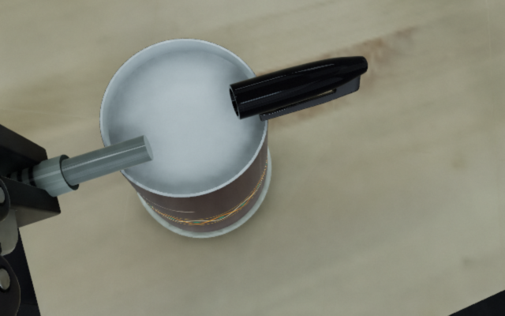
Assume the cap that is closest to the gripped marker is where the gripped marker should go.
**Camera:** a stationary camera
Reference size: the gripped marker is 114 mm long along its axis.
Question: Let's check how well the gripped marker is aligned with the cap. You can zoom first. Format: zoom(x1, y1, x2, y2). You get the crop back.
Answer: zoom(0, 10, 270, 280)
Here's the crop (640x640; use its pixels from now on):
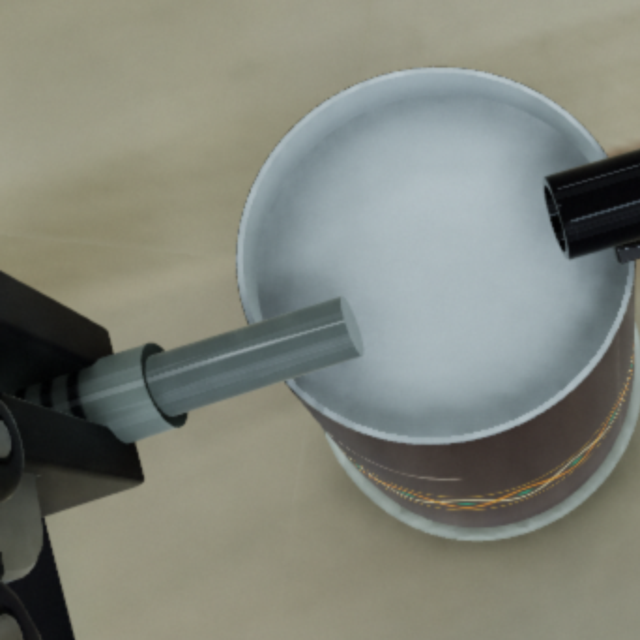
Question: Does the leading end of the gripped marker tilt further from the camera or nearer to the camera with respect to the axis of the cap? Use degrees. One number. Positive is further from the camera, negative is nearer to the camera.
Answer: -3
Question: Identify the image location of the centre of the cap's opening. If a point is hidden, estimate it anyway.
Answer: (555, 219)
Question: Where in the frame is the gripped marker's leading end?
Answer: (352, 326)
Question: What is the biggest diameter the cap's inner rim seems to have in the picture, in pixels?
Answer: 71 px
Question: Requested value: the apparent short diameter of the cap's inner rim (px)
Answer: 9 px
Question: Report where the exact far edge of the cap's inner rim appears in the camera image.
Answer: (551, 221)
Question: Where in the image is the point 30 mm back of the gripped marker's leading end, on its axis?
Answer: (142, 392)
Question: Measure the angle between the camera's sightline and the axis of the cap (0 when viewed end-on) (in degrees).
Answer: 83 deg
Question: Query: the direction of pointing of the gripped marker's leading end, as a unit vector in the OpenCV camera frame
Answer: [0.95, -0.31, 0.08]
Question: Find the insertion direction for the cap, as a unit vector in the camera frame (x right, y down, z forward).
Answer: [0.94, -0.30, 0.13]
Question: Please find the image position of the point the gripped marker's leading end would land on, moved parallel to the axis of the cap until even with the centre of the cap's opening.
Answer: (569, 259)
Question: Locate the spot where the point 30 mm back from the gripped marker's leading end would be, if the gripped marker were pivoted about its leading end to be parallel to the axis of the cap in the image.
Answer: (137, 391)
